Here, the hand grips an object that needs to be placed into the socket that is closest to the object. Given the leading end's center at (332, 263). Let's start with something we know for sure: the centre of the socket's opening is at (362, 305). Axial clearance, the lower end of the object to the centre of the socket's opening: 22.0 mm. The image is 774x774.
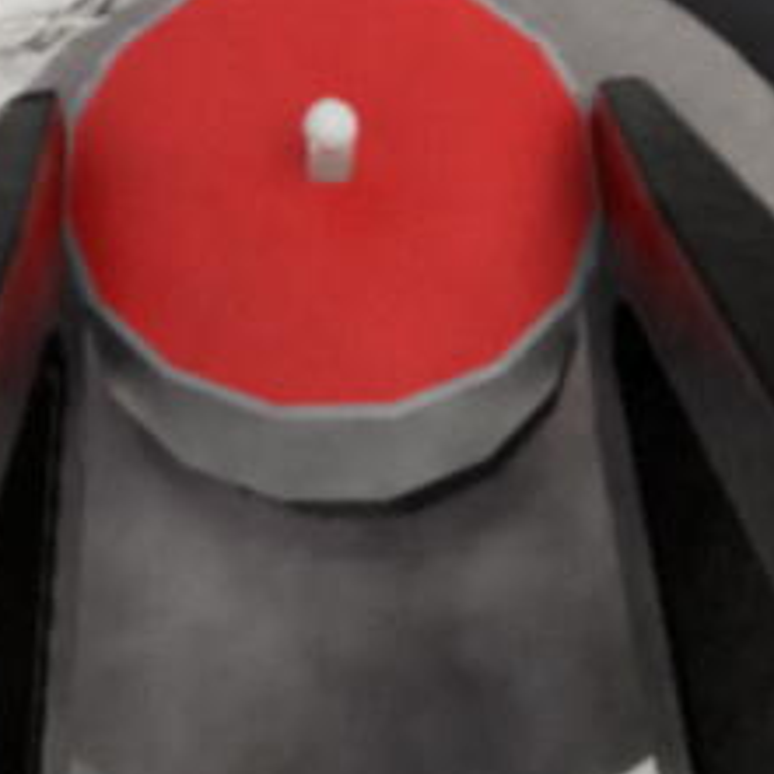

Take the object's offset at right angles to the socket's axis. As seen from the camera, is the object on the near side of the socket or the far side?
near
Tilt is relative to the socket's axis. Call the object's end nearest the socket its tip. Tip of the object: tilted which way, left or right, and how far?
8° to the left
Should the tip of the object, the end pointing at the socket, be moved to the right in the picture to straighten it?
Yes
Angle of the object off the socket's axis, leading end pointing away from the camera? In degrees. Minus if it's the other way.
-1
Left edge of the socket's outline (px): (152, 369)
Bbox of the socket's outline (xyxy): [150, 123, 579, 517]
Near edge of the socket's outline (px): (425, 510)
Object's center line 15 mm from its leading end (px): (330, 155)
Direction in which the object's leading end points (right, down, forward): [0.00, 0.57, 0.82]
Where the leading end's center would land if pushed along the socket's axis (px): (366, 373)
